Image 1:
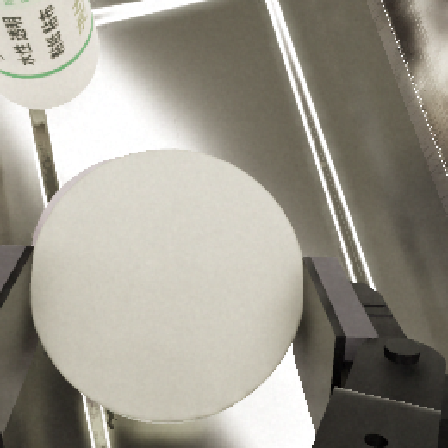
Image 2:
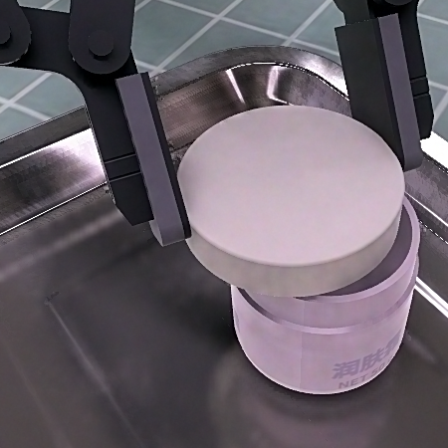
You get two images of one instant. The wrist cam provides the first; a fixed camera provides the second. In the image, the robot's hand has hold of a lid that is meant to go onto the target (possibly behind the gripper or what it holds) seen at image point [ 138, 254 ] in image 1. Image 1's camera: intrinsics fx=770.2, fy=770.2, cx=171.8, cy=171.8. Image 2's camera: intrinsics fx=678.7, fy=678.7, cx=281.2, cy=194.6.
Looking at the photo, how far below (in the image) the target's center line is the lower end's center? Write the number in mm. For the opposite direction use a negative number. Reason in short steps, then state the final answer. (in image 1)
Lower end at [167, 288], target at [138, 254]
Gap along the axis ≈ 1.2 mm
Pushed straight on, it lands at [167, 289]
Its miss has a component of 34.4 px toward the bottom of the picture
Scale that way ≈ 4.74 px/mm
Offset = 34.4 / 4.74 = 7.3 mm
=> 7.3
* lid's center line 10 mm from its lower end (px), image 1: [167, 278]
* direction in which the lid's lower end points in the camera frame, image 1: [0.00, 0.33, 0.94]
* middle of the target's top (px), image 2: [325, 224]
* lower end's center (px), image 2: [289, 208]
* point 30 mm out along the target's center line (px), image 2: [331, 129]
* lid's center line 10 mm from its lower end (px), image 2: [290, 179]
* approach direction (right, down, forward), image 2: [0.00, 0.69, 0.72]
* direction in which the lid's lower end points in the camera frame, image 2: [0.00, 0.70, 0.71]
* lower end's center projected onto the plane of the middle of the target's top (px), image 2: [289, 212]
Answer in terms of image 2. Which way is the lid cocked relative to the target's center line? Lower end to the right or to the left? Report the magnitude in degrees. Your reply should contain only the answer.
0 degrees
